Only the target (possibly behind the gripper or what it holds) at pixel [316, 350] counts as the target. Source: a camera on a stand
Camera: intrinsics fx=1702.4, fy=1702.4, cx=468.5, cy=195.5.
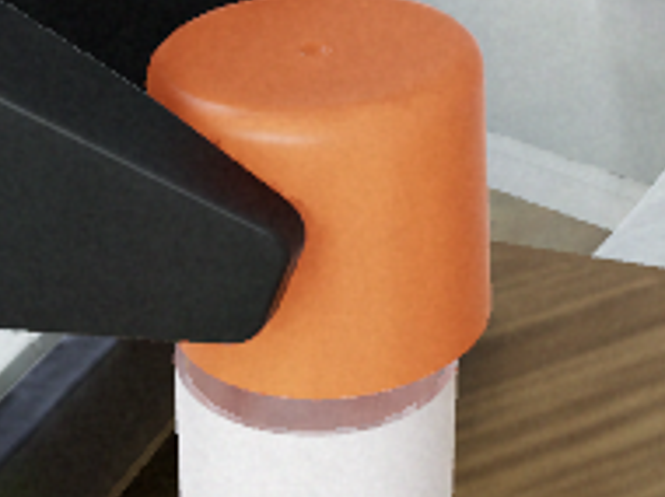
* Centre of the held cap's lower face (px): (332, 309)
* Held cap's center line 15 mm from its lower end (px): (321, 145)
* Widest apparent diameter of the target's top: 282 px
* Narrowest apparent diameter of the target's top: 161 px
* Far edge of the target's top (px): (317, 274)
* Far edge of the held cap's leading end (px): (332, 231)
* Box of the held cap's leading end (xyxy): [174, 230, 490, 401]
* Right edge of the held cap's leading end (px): (490, 300)
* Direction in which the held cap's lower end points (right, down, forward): [0.02, 0.88, 0.48]
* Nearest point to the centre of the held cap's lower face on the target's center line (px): (316, 323)
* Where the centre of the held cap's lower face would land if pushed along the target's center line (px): (332, 335)

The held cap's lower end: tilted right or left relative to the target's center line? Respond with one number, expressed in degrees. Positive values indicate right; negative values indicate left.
3

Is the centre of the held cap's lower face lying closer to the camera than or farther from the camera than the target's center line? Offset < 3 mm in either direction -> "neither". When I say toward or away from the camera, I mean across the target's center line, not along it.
neither

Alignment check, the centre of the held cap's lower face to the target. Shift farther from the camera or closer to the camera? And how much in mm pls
2.1 mm closer

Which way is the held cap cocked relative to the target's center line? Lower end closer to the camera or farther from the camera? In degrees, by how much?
1 deg closer

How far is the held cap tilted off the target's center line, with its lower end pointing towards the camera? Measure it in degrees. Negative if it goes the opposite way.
1
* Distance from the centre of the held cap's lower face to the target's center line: 2.5 mm
